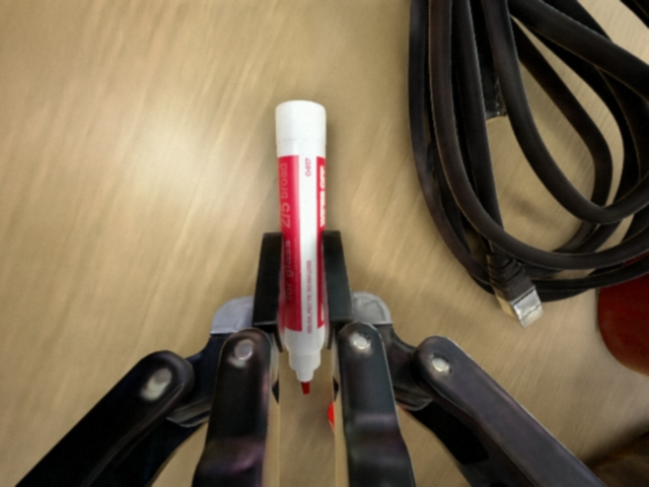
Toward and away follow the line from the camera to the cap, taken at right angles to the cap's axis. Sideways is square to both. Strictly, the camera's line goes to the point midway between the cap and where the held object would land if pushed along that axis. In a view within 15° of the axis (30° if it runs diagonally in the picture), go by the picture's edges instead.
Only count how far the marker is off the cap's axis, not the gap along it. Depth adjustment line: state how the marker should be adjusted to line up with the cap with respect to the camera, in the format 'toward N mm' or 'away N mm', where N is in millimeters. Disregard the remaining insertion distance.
away 2.0 mm
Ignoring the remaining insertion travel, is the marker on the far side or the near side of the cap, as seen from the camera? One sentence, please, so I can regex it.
It is on the near side.
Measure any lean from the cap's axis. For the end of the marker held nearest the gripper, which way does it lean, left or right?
right
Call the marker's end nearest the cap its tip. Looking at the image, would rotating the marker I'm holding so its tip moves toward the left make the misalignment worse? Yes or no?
Yes
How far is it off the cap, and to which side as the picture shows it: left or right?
10.8 mm to the left
